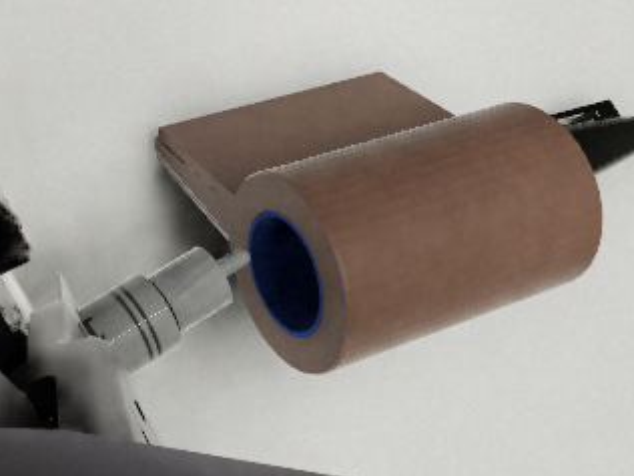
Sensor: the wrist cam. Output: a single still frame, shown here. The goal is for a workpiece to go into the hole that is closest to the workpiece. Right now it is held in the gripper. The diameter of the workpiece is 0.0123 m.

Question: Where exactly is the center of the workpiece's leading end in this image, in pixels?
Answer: (248, 252)
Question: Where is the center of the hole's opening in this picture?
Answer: (283, 274)
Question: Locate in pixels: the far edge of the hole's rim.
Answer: (256, 282)
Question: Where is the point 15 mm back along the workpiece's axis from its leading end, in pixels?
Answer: (167, 303)
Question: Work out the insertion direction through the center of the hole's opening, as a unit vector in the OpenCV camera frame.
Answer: [0.88, -0.22, 0.41]
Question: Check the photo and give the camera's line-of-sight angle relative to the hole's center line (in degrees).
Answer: 61
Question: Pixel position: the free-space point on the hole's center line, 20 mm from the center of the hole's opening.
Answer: (168, 312)
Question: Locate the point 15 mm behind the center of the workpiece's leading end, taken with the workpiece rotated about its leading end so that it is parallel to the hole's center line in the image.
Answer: (162, 279)
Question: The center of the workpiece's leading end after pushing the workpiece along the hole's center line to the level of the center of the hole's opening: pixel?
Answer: (270, 245)
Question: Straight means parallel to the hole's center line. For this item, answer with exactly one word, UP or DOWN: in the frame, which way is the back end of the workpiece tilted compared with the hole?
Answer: DOWN
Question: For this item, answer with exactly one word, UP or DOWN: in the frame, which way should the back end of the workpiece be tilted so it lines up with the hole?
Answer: UP
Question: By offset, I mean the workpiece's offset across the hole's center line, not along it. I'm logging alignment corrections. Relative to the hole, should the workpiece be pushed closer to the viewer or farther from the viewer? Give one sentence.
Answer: It should be pushed closer to the viewer.
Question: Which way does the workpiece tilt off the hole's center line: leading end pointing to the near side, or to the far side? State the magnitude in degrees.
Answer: 8° to the near side
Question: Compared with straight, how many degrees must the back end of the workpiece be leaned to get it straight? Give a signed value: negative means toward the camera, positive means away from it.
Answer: -8°
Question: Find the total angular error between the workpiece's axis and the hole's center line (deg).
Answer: 16
